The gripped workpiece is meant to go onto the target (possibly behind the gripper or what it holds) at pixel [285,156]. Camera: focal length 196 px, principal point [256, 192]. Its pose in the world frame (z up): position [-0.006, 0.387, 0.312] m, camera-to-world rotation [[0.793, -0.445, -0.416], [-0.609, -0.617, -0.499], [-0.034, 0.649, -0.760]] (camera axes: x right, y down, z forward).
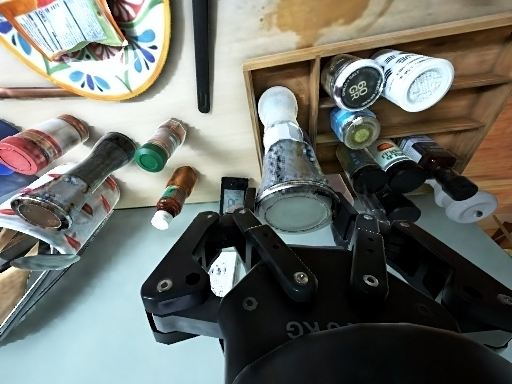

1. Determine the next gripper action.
Tilt the gripped workpiece's rear end 2° right and 9° closer to the camera, pivoting on its leading end. Move the gripped workpiece 3.1 mm left and 3.7 mm farther from the camera. Then guide it straight on.

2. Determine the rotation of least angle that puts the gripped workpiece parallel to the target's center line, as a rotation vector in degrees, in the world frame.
[-7, 5, 0]

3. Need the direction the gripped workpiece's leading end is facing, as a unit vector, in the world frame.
[0.09, 0.12, -0.99]

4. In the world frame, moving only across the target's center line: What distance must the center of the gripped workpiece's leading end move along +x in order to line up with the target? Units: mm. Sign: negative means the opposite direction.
-4.3

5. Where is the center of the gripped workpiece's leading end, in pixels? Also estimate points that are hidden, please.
[289, 161]

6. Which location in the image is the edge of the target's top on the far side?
[288, 172]

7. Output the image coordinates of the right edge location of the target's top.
[305, 152]

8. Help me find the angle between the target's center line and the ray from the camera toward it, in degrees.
31°

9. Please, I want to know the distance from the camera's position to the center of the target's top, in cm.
20.8 cm

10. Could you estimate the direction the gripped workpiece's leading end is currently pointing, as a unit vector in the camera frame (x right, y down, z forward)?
[0.04, -0.76, 0.65]

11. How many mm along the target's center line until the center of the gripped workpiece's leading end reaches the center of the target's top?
17.5 mm

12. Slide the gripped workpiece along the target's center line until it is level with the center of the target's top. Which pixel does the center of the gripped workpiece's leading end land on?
[287, 152]

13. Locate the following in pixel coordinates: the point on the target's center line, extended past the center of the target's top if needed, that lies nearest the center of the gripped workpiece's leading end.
[286, 165]
